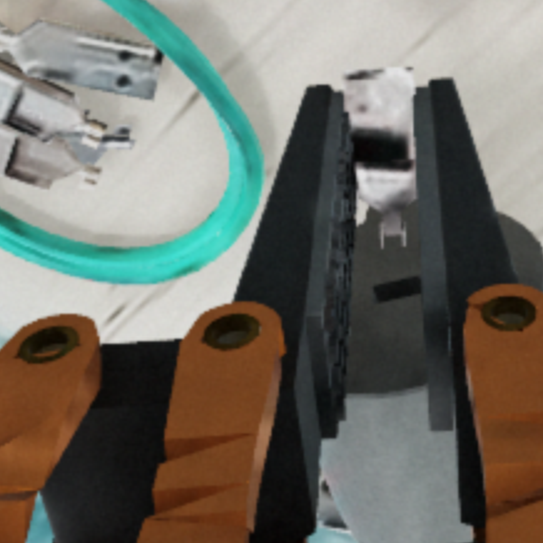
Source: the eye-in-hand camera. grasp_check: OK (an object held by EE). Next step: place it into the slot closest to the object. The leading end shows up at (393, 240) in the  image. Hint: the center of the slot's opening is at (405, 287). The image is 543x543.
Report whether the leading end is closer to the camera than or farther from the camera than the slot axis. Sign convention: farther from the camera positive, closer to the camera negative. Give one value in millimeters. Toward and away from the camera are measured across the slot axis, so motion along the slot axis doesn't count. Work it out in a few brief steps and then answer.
Leading end at (393, 240), slot at (405, 287)
Gap along the axis ≈ 9.8 mm
Pushed straight in, it lands at (406, 280)
Its miss has a component of 6.2 px farther from the camera
Scale that way ≈ 3.15 px/mm
Offset = 6.2 / 3.15 = 2.0 mm
Final answer: 2.0

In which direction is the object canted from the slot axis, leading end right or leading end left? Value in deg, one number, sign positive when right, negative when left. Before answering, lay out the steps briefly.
Leading end at (393, 240)
30 mm back along its center line: (380, 100)
If it were straight, that would be at (349, 104)
The difference has a component of 31.1 px right
At about 5.79 px/mm, that's 31.1 / 5.79 = 5.4 mm
Its back end leans asin(5.4 / 30) = 10° that way, so its leading end points left
Final answer: -10
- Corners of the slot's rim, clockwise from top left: (371, 286), (438, 271), (439, 289), (371, 304)
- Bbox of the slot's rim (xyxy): [371, 271, 439, 304]
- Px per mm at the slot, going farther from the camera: 3.2
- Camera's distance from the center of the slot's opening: 18.9 cm
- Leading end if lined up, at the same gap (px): (392, 247)
